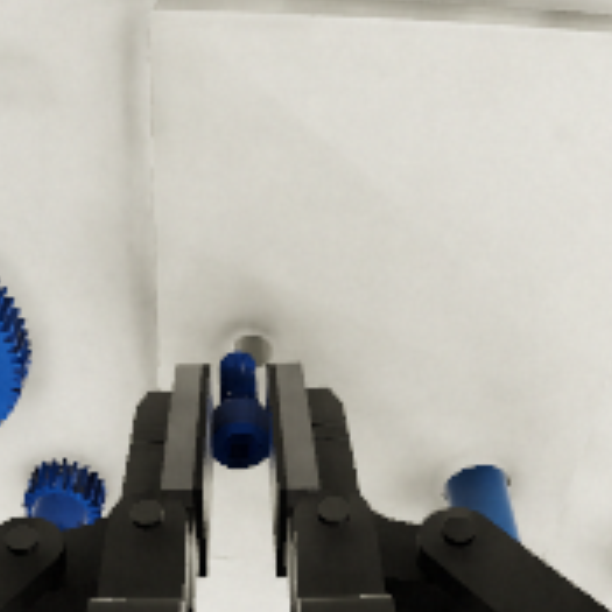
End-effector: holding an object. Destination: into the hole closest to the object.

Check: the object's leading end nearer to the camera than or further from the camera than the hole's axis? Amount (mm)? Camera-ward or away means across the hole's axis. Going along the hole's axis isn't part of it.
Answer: 0.3 mm further
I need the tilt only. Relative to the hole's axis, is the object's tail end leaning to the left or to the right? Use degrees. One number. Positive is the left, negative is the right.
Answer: -4
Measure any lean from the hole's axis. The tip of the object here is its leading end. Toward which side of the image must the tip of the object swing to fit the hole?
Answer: Right
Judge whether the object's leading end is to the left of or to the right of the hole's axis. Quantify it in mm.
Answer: 2.9 mm left
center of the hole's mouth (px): (251, 352)
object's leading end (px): (237, 365)
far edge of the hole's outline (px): (250, 368)
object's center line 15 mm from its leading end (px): (239, 409)
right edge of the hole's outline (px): (272, 354)
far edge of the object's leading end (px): (236, 380)
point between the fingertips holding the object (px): (240, 423)
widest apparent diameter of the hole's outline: 42 px
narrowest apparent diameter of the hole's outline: 32 px
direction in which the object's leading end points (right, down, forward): [-0.01, -0.37, 0.93]
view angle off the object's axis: 36°
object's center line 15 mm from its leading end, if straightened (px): (233, 412)
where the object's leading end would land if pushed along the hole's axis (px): (238, 352)
